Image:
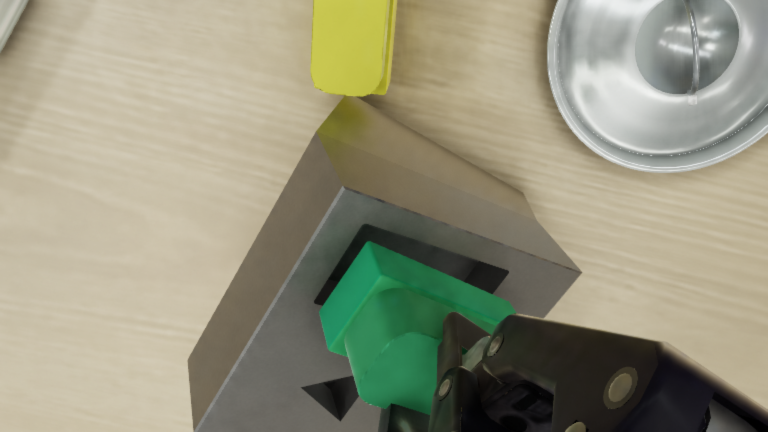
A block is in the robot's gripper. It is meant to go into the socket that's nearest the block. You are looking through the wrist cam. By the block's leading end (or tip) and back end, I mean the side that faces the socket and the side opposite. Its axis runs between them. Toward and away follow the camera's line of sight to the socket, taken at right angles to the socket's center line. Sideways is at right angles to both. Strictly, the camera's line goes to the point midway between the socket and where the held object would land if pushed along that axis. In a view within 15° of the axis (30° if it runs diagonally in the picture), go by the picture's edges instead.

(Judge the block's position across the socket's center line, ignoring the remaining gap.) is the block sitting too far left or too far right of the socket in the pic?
too far left
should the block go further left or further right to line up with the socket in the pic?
further right
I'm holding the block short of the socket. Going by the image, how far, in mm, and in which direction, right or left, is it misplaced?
2.8 mm, left
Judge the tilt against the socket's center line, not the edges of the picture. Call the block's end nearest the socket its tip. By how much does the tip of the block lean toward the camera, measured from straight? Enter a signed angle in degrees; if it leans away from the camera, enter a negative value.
-6°
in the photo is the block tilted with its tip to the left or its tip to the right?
right
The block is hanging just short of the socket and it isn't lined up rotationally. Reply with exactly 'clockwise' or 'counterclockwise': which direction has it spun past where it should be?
clockwise
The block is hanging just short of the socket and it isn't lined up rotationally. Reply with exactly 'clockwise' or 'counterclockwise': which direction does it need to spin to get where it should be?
counterclockwise
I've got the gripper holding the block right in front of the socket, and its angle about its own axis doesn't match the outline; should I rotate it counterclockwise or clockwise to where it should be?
Rotate it 3° counterclockwise.
